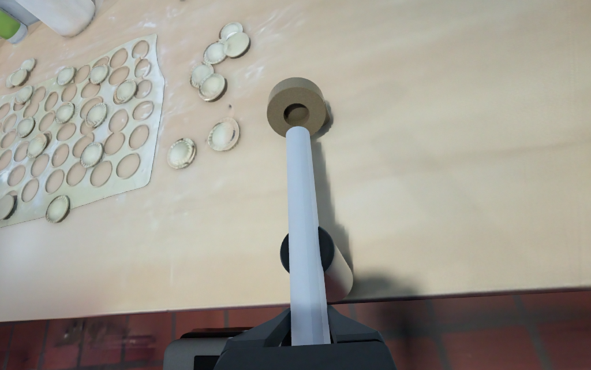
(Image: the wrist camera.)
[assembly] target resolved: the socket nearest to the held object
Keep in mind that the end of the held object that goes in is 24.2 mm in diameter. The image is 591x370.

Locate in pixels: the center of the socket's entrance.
(296, 115)
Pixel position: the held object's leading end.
(297, 135)
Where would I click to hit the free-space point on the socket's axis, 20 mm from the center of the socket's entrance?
(297, 125)
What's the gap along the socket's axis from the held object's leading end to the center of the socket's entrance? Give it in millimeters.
33.4 mm
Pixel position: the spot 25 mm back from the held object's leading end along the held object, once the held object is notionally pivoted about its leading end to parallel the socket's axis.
(298, 150)
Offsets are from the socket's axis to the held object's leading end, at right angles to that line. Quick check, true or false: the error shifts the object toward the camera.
False
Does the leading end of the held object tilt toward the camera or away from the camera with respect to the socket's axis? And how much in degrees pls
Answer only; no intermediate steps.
9° toward
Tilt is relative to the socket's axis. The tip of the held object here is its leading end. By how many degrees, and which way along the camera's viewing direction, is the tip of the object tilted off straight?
9° toward the camera
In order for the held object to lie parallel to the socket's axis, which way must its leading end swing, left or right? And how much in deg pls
1° right
